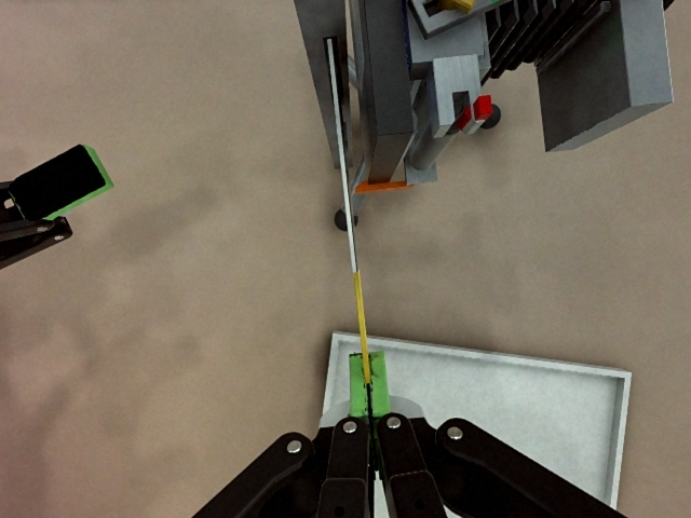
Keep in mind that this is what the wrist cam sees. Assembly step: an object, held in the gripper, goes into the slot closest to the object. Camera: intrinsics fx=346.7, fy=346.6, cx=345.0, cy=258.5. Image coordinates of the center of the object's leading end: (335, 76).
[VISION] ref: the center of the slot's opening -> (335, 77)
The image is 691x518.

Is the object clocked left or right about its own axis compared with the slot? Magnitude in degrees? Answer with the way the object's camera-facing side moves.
Left, 1°

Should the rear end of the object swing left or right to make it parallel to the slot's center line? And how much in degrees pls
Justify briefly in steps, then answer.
Leading end at (335, 76)
50 mm back along its center line: (347, 186)
If it were straight, that would be at (346, 186)
The difference has a component of 0.5 px right
At about 2.25 px/mm, that's 0.5 / 2.25 = 0.2 mm
Its rear end leans asin(0.2 / 50) = 0° that way
=> 0°

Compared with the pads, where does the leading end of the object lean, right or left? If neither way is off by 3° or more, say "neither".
neither

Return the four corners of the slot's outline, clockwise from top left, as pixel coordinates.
(322, 37), (338, 35), (344, 104), (333, 106)

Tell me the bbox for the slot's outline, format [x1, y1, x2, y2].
[322, 35, 344, 106]

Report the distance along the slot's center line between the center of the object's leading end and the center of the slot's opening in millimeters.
0.6 mm

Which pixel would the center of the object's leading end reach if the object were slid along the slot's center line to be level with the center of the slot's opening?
(335, 75)
